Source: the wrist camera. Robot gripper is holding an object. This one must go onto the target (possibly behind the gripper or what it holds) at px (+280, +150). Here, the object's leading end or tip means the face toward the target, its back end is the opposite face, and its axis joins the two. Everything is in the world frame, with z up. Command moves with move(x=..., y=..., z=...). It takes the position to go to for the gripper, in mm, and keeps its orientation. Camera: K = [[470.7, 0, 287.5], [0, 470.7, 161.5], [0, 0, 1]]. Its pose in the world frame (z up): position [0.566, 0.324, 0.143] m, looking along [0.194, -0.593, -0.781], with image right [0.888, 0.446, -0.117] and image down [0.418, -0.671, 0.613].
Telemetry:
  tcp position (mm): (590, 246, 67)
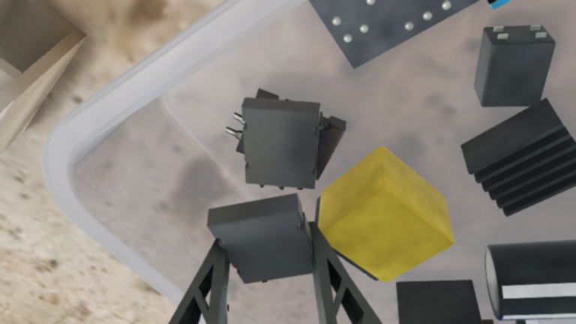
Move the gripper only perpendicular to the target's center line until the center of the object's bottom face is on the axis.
move(x=587, y=251, z=67)
